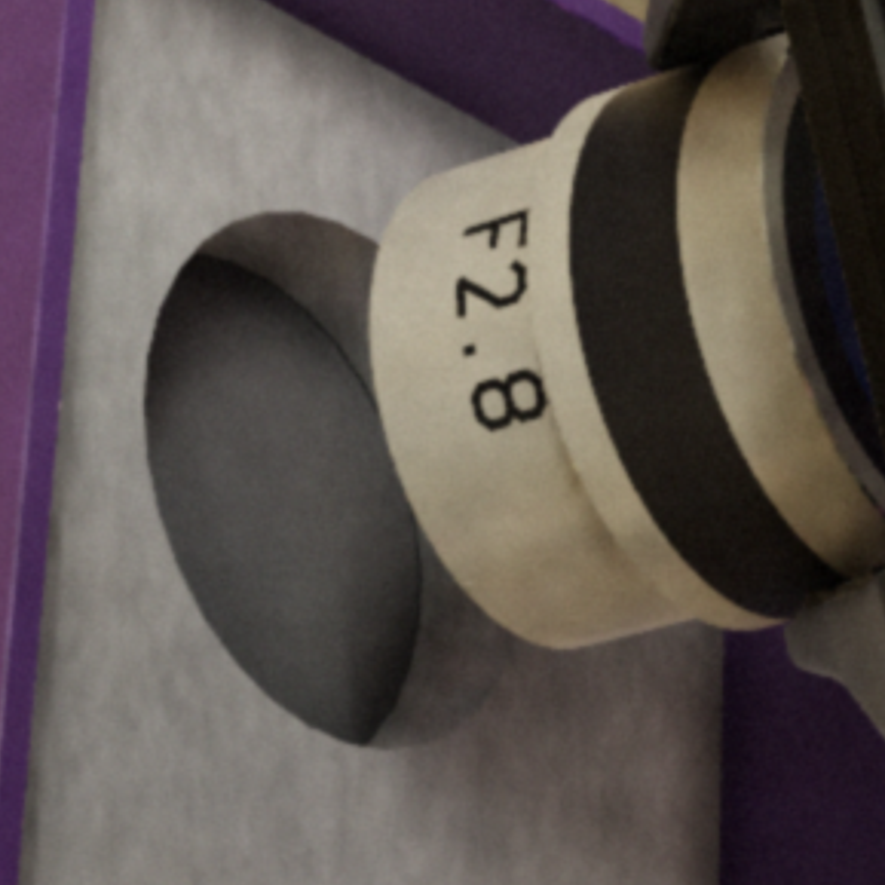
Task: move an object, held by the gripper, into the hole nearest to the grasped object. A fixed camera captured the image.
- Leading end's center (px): [512, 408]
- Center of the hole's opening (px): [341, 476]
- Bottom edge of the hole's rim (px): [434, 742]
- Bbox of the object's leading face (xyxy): [365, 173, 650, 649]
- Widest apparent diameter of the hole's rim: 553 px
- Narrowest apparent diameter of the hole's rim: 354 px
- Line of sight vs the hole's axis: 50°
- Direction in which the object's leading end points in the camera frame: [-0.74, 0.27, 0.61]
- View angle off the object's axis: 59°
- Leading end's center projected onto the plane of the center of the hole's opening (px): [313, 476]
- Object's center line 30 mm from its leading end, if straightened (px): [748, 328]
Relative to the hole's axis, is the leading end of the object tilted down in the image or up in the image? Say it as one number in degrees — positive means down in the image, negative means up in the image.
-2
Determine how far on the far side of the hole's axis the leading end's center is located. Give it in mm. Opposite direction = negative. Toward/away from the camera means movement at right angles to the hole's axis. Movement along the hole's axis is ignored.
-4.4
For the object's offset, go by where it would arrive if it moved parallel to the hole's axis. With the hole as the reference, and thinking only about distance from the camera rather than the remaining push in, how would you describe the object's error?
Closer to the camera than the target
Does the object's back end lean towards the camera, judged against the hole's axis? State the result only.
No
